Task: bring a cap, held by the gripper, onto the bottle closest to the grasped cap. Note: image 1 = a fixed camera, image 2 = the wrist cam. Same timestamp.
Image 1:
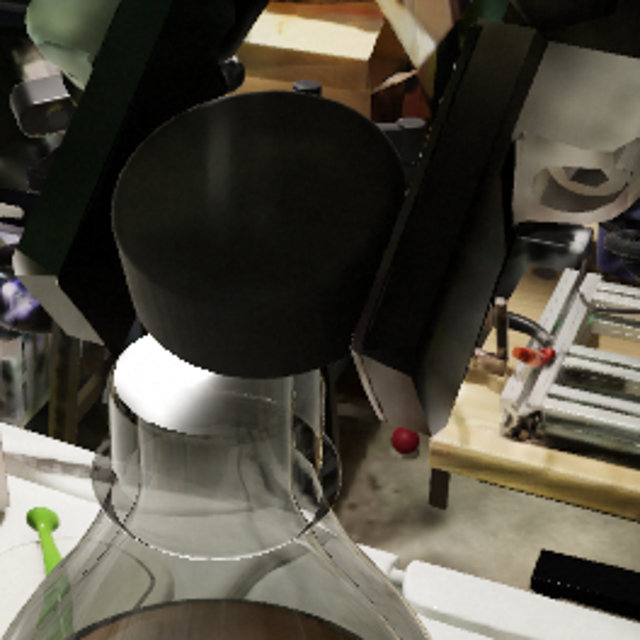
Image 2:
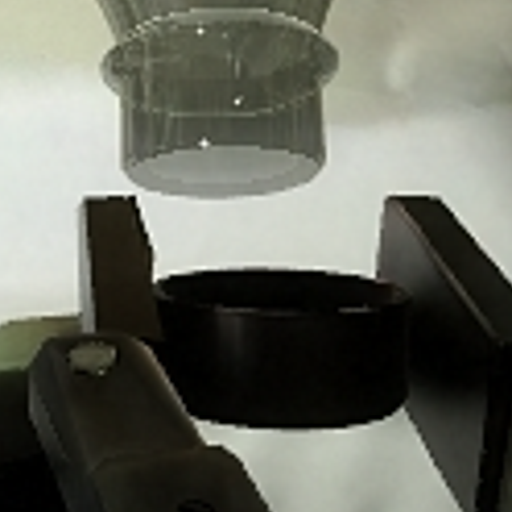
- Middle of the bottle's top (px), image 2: (221, 175)
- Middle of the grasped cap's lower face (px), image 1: (269, 266)
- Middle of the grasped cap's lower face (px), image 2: (276, 288)
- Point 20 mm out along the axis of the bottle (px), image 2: (225, 342)
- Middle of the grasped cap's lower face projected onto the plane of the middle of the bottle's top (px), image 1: (269, 375)
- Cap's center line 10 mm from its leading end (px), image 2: (276, 374)
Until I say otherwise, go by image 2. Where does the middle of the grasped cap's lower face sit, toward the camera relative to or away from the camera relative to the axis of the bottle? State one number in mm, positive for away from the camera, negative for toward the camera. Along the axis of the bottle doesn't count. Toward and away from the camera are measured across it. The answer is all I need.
-0.9
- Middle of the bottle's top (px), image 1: (215, 372)
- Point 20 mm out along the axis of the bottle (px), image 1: (212, 213)
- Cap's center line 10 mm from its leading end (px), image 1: (259, 202)
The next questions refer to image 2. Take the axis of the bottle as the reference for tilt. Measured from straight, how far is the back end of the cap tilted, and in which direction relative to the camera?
21°, away from the camera
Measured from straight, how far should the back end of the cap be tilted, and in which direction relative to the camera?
21°, toward the camera
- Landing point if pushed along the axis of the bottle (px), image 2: (272, 172)
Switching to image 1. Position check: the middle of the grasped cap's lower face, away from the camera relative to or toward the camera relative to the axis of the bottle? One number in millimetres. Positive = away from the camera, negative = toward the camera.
-0.7
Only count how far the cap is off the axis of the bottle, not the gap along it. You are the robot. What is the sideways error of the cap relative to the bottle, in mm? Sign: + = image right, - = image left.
+6.1 mm
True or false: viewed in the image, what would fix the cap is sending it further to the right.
False
